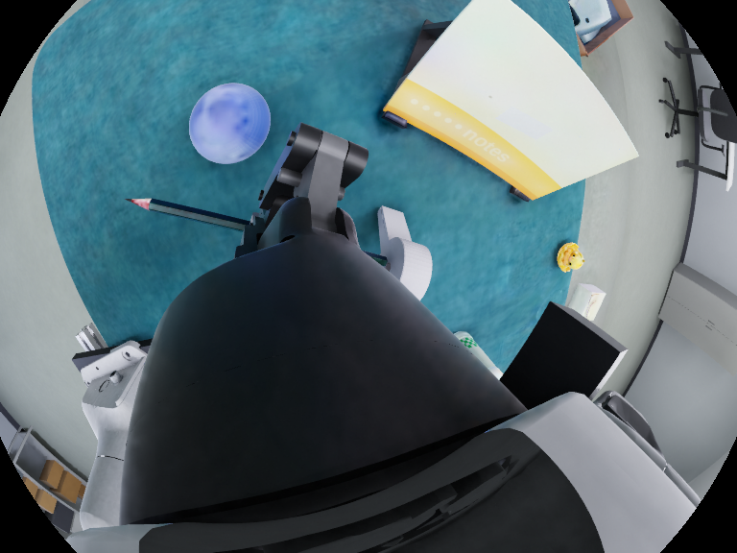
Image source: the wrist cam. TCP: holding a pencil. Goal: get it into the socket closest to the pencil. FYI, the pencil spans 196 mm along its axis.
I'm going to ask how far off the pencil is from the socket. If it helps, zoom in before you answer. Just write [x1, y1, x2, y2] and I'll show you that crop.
[330, 210, 430, 310]
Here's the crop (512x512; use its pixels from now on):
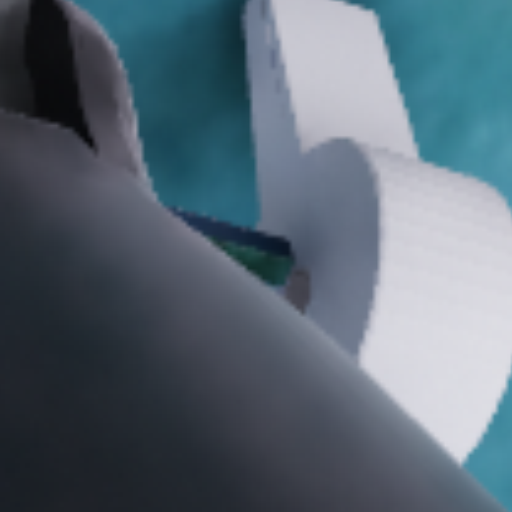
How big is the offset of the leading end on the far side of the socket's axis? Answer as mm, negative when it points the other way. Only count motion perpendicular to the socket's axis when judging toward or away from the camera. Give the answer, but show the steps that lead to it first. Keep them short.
Leading end at (279, 264), socket at (295, 300)
Gap along the axis ≈ 3.0 mm
Pushed straight in, it lands at (296, 269)
Its miss has a component of 6.7 px to the far side
Scale that way ≈ 2.64 px/mm
Offset = 6.7 / 2.64 = 2.5 mm
Final answer: 2.5
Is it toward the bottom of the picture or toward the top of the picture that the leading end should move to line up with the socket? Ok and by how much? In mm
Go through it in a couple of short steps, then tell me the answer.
Leading end at (279, 264), socket at (295, 300)
Gap along the axis ≈ 3.0 mm
Pushed straight in, it lands at (296, 269)
Its miss has a component of 30.5 px toward the top of the picture
Scale that way ≈ 6.48 px/mm
Offset = 30.5 / 6.48 = 4.7 mm
Final answer: 4.7 mm down
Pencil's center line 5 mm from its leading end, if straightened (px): (250, 257)
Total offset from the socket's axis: 5.3 mm
